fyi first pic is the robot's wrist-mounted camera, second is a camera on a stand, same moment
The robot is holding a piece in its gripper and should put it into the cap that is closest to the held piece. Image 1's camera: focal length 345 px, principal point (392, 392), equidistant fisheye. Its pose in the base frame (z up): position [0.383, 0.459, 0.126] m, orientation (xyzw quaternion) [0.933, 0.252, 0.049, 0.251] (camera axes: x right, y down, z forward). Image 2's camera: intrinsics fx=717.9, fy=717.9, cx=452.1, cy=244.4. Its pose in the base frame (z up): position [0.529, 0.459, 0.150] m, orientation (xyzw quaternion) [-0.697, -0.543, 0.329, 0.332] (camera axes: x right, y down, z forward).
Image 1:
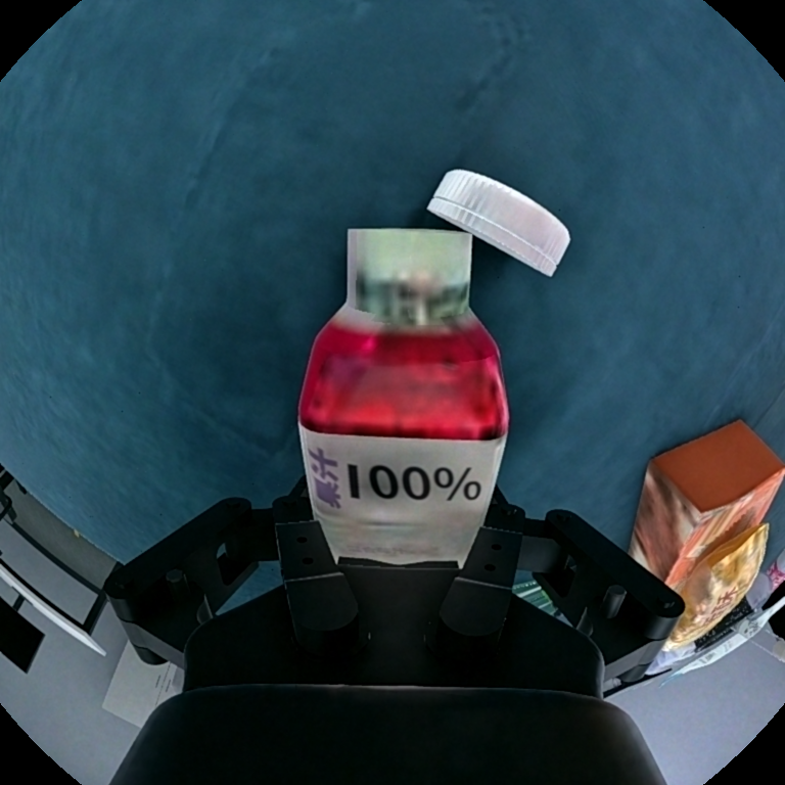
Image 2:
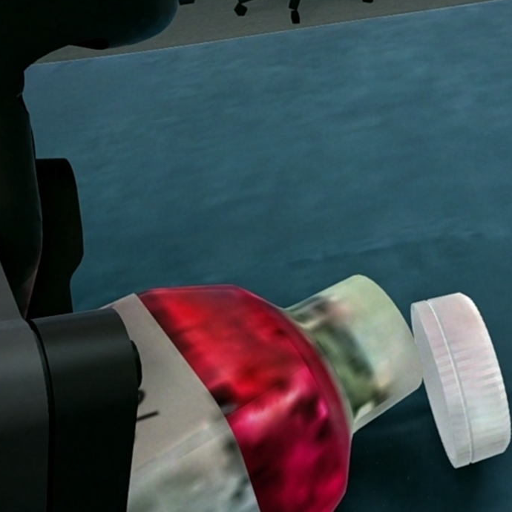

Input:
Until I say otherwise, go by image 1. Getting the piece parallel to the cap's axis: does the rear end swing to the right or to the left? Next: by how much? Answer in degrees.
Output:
Left, 24 degrees

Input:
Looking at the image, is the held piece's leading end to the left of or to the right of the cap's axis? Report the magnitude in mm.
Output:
Left, 21 mm

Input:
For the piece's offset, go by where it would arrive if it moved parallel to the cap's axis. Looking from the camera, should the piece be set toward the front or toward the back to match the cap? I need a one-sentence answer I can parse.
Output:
It should be set toward the back.
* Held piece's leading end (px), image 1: (410, 228)
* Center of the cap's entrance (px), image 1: (490, 240)
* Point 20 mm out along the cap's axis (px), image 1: (457, 299)
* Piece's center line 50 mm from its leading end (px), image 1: (403, 390)
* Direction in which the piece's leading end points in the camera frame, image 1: [0.02, -0.87, -0.49]
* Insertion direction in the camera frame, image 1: [0.42, -0.78, -0.46]
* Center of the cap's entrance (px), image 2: (433, 384)
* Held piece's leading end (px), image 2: (383, 332)
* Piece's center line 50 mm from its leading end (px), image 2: (200, 438)
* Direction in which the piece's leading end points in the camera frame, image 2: [0.77, -0.42, 0.49]
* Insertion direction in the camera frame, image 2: [0.96, -0.23, 0.17]
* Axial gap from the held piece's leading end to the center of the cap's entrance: 8 mm
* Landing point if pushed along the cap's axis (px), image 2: (412, 325)
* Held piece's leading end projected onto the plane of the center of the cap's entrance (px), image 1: (422, 204)
